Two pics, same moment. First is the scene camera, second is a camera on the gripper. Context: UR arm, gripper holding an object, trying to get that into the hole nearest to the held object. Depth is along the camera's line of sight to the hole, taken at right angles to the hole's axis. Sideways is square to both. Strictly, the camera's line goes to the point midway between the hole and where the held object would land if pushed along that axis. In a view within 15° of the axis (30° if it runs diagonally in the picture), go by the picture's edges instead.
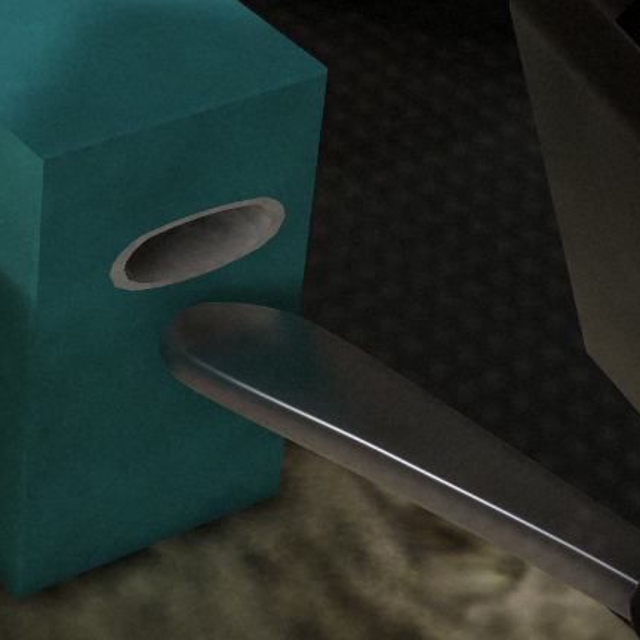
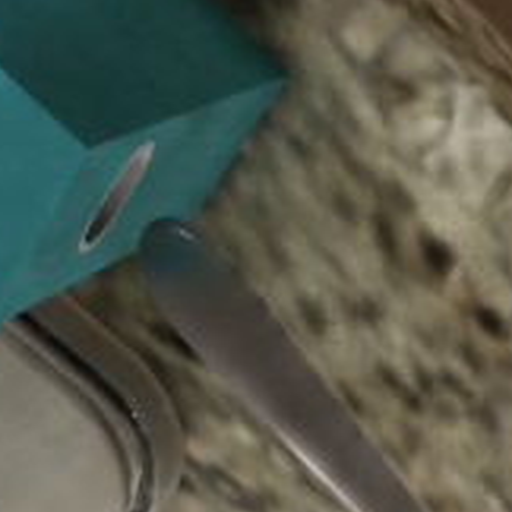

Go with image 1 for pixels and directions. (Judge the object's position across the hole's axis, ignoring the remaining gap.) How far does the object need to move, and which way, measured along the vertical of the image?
7.6 mm toward the top

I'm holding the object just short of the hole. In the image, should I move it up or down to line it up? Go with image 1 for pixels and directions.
up

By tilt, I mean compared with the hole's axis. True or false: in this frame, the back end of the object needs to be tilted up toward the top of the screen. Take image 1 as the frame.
False

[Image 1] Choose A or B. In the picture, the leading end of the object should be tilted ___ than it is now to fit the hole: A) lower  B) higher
B

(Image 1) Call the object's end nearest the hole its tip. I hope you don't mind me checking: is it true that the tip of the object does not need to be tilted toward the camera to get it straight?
No
